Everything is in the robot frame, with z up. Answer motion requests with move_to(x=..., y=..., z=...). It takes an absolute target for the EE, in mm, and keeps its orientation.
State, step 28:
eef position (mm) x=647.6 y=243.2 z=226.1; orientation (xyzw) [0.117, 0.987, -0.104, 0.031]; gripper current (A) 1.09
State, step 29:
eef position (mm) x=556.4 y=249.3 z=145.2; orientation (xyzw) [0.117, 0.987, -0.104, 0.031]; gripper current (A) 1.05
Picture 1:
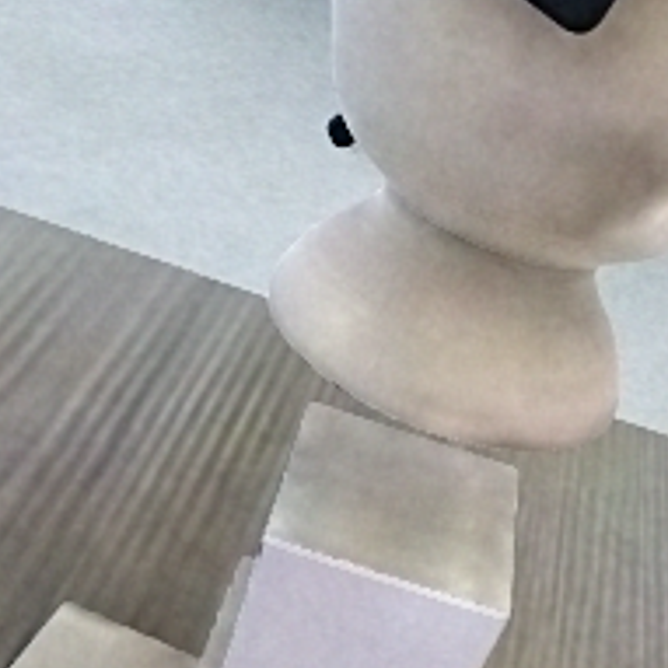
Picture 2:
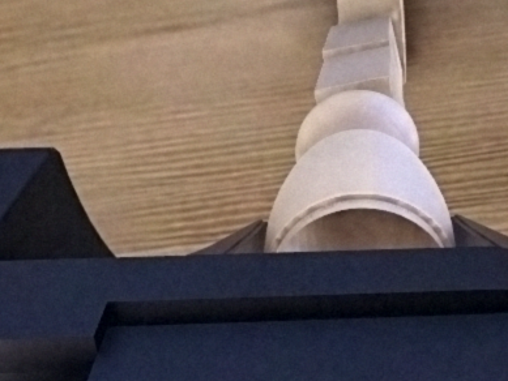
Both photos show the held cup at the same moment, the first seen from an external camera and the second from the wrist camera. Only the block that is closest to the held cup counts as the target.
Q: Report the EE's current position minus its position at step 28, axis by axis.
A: x=-91.2 y=6.1 z=-80.9
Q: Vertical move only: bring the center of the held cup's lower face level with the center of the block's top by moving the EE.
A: move_to(x=556.4, y=249.3, z=124.5)
